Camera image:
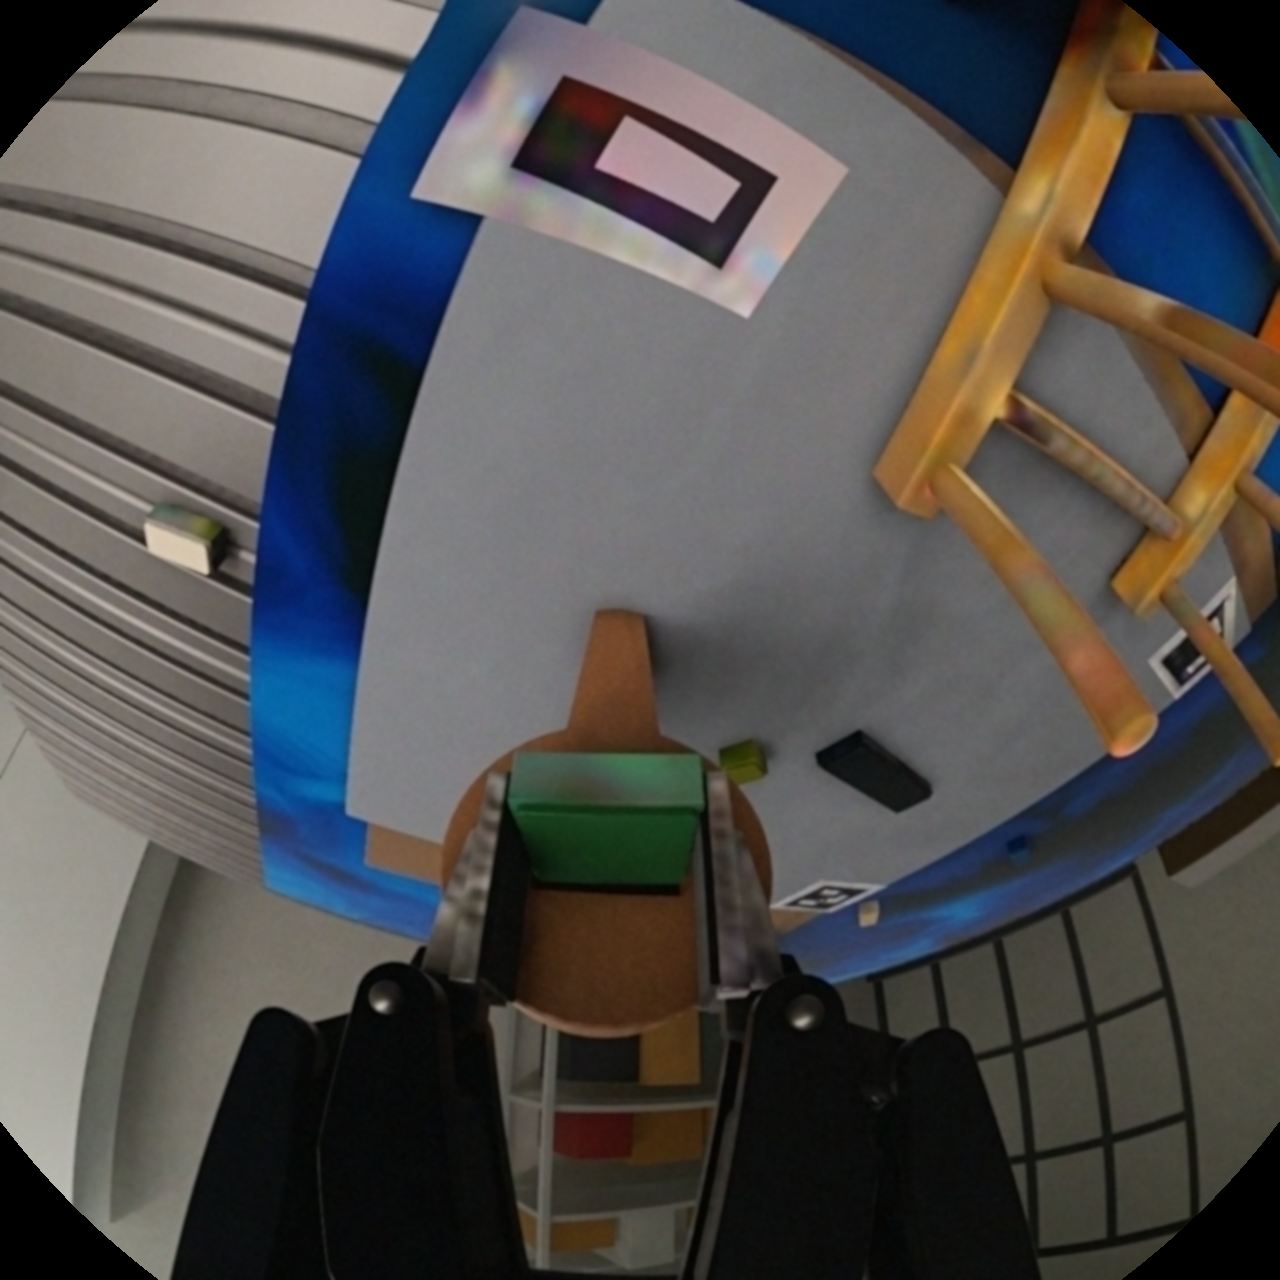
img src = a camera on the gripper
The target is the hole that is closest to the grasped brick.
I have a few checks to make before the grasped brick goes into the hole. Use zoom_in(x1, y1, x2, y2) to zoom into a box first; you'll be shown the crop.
zoom_in(500, 720, 790, 1010)
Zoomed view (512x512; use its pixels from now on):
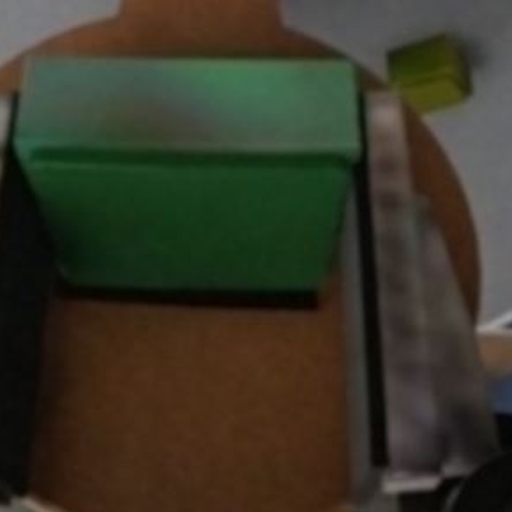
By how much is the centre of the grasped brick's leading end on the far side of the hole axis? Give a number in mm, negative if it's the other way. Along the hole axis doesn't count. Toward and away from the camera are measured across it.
-1.8
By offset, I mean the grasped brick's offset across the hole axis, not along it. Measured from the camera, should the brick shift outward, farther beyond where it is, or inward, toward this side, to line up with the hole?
Outward
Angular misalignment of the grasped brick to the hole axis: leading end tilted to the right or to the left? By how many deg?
4 deg right
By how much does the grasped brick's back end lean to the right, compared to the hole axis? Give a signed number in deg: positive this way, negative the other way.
-4
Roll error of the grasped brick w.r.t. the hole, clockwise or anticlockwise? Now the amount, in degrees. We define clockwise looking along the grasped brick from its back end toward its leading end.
1 deg anticlockwise
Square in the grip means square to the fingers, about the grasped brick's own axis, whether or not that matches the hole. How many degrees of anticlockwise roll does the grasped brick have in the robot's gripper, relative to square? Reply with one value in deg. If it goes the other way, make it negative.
+1
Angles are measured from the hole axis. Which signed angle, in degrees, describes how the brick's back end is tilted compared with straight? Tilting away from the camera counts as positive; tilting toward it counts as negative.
+2°
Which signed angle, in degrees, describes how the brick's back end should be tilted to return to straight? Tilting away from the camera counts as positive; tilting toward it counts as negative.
-2°
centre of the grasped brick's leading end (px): (195, 249)
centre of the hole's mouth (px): (189, 248)
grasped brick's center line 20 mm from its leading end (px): (191, 170)
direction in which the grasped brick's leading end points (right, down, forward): [-0.02, 0.73, 0.68]
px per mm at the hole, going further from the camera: 7.4
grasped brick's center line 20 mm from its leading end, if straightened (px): (203, 178)
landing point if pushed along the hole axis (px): (194, 261)
